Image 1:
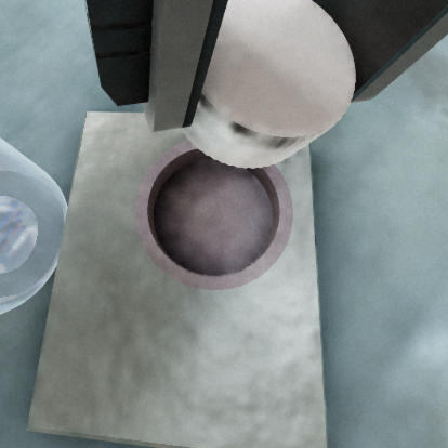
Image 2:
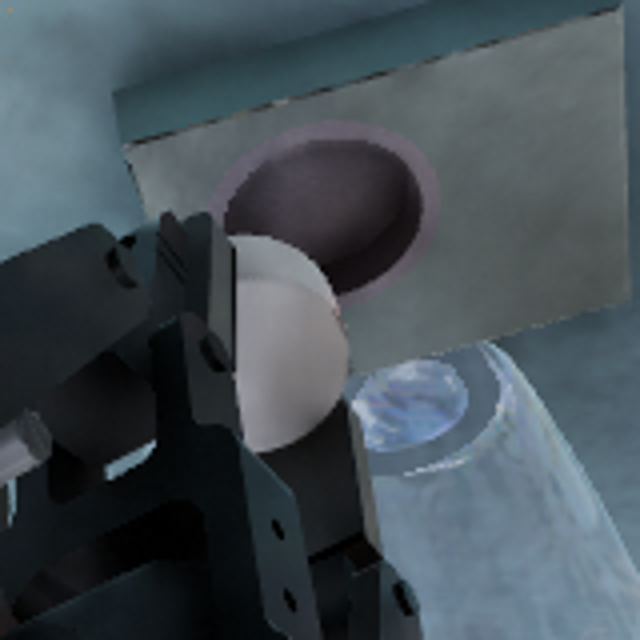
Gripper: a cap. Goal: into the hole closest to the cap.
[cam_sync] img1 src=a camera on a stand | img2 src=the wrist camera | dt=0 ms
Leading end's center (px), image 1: (240, 100)
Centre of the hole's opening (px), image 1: (212, 207)
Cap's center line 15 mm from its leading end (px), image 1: (271, 55)
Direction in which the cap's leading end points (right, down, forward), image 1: [-0.17, 0.27, 0.95]
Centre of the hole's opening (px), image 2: (323, 223)
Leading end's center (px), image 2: (238, 321)
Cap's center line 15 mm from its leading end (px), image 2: (248, 366)
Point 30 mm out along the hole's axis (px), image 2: (361, 336)
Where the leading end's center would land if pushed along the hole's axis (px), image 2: (217, 229)
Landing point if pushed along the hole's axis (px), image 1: (232, 146)
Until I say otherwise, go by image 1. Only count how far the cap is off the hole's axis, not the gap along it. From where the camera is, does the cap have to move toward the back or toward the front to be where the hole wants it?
front
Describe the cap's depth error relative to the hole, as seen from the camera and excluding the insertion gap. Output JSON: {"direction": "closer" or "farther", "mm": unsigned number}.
{"direction": "farther", "mm": 18.9}
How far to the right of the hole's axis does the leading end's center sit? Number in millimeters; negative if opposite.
3.3
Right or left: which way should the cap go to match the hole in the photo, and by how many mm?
Left, 3.3 mm
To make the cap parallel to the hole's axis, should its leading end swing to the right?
Yes
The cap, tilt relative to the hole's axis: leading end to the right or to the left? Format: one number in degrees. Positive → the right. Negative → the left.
-14.8
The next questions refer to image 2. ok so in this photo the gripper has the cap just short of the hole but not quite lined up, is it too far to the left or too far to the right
too far to the left
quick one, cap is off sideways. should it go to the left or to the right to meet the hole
to the right
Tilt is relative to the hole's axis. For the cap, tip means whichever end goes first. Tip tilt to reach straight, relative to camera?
14.8° toward the camera.
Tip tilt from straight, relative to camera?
14.8° away from the camera.
